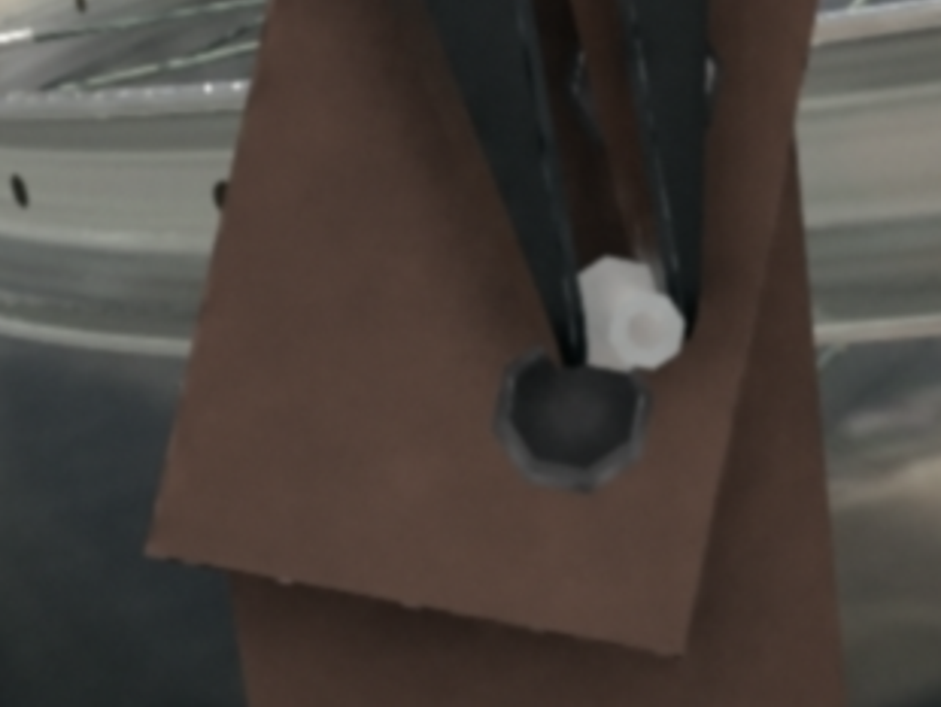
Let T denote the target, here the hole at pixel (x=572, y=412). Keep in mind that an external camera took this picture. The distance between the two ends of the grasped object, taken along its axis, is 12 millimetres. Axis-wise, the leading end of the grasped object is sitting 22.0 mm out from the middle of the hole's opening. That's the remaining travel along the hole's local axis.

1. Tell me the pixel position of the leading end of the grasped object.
(611, 311)
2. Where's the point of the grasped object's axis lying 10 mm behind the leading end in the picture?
(639, 326)
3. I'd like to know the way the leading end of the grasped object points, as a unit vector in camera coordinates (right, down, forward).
[-0.22, 0.03, 0.98]
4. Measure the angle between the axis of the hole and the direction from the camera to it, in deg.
6
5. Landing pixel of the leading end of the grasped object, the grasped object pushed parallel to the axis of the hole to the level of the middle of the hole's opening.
(608, 292)
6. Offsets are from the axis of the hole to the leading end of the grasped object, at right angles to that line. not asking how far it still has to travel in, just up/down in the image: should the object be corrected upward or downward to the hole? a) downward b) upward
a
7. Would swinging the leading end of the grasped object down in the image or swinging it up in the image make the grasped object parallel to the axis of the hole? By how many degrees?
1° down
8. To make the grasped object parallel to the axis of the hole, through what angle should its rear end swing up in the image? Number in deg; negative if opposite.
1
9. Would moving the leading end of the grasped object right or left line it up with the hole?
Left
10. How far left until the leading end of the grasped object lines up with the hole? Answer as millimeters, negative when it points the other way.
2
